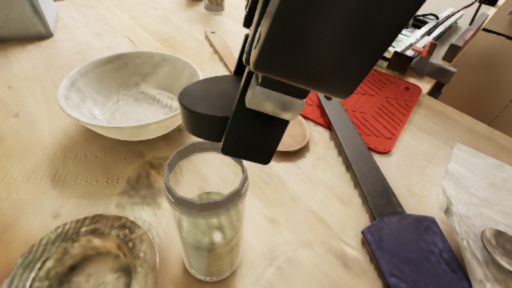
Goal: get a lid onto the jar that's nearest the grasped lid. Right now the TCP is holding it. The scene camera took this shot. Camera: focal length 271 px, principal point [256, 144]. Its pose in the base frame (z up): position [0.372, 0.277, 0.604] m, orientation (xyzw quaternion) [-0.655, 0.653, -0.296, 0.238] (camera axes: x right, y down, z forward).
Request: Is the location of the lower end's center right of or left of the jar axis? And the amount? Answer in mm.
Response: 15 mm right
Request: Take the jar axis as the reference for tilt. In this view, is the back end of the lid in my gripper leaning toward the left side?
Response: Yes
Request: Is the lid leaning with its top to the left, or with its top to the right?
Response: Top to the left
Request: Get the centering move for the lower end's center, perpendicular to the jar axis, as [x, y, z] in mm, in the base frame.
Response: [-10.8, 14.1, 0.0]
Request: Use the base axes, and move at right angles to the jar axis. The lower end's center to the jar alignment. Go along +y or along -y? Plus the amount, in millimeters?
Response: 14 mm +y
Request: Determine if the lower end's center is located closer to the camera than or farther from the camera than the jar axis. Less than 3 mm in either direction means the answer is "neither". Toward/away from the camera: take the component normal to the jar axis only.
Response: Farther
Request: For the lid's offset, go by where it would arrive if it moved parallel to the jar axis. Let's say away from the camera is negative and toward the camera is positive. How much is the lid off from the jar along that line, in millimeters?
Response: -10 mm
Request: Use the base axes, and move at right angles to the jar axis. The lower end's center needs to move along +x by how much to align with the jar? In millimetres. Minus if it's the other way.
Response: -11
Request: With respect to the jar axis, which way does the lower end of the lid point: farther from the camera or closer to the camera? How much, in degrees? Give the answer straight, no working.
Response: 13 degrees closer
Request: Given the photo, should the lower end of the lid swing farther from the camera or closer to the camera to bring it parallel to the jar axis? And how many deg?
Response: 13 degrees farther
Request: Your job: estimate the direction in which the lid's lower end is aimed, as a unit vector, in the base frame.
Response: [-0.21, -0.07, -0.97]
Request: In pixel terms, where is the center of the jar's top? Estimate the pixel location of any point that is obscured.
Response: [206, 167]
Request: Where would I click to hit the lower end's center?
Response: [234, 115]
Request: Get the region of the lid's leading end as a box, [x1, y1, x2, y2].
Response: [182, 95, 285, 143]
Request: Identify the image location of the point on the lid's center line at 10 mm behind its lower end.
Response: [233, 97]
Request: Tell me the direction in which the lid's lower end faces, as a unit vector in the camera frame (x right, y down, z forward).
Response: [0.00, 0.84, 0.55]
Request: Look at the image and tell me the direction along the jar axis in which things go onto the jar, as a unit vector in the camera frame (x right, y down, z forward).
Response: [-0.08, 0.70, 0.71]
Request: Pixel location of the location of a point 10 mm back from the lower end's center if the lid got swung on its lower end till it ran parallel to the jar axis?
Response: [234, 99]
